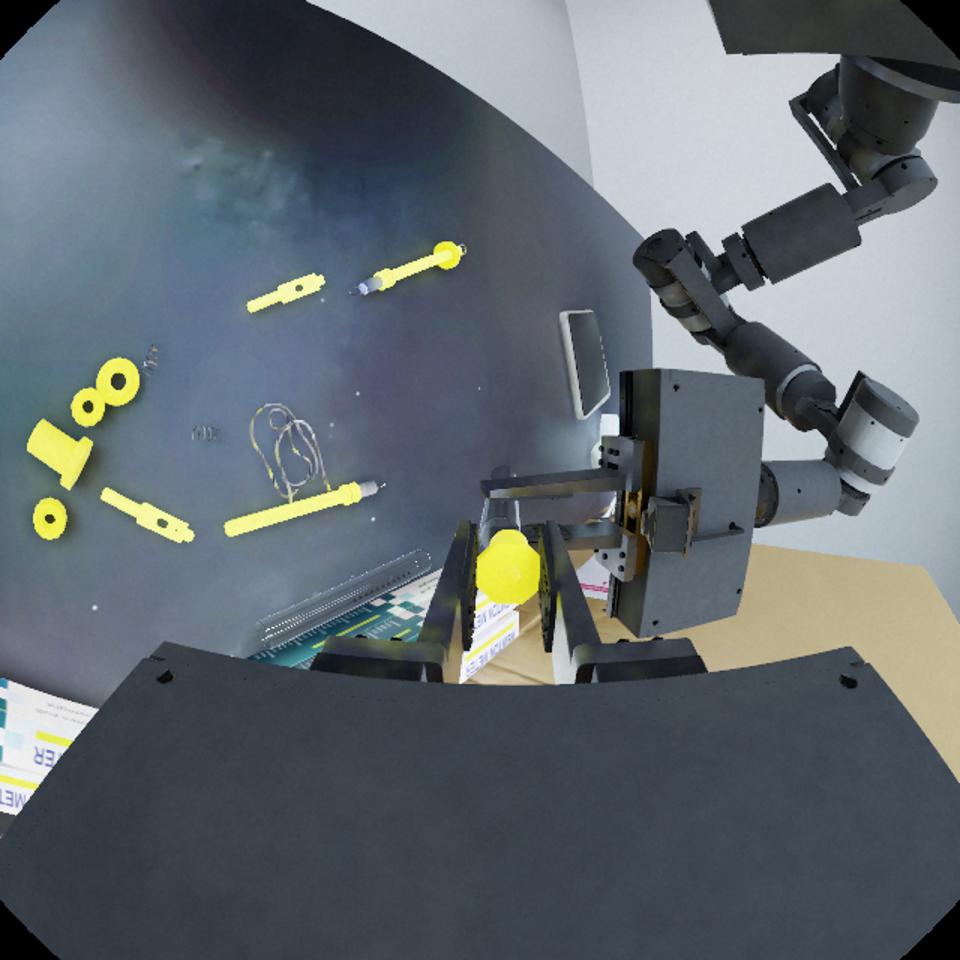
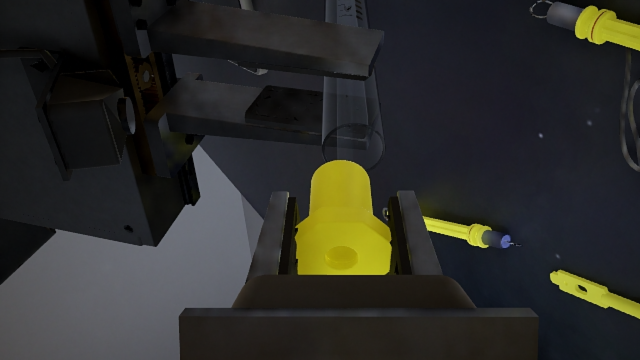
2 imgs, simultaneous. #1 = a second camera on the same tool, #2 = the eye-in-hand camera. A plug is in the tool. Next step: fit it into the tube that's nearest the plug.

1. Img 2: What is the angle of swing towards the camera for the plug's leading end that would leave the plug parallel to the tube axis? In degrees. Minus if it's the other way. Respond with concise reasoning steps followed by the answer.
If it were straight, the plug would be seen about 39° from end-on
It's seen about 39° from end-on
Its back end leans 39 - 39 = 0°
Final answer: 0
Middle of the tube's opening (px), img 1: (499, 536)
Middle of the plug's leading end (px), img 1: (508, 547)
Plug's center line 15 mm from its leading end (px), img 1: (509, 561)
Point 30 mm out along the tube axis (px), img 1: (498, 561)
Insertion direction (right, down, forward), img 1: [0.06, -0.19, 0.98]
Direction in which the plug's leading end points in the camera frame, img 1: [0.06, -0.20, 0.98]
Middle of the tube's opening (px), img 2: (353, 150)
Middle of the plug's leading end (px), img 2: (340, 182)
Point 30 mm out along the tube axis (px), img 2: (357, 220)
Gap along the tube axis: 14.7 mm
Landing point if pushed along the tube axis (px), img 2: (339, 150)
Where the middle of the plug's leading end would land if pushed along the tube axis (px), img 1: (508, 536)
